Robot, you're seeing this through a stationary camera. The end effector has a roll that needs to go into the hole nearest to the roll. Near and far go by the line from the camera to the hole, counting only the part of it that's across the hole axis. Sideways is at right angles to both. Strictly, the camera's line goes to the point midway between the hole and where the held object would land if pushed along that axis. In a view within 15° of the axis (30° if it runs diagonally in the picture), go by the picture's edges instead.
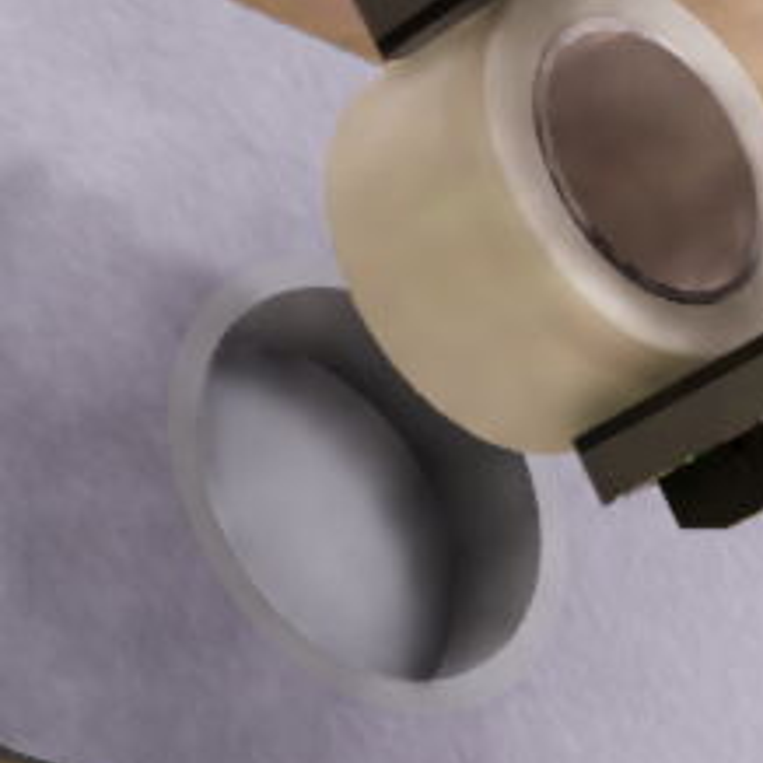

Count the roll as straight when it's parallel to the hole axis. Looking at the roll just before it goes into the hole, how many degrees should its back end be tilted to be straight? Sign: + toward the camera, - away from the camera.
+4°
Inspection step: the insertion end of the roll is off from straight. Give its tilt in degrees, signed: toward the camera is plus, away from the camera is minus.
4°
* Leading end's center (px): (484, 261)
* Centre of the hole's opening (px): (373, 482)
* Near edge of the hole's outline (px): (242, 568)
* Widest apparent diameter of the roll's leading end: 426 px
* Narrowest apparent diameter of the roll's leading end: 267 px
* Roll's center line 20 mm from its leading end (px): (630, 172)
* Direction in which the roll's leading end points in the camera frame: [-0.71, 0.40, 0.58]
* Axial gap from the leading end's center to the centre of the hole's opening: 28.0 mm
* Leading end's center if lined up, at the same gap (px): (553, 368)
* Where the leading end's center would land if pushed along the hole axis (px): (306, 378)
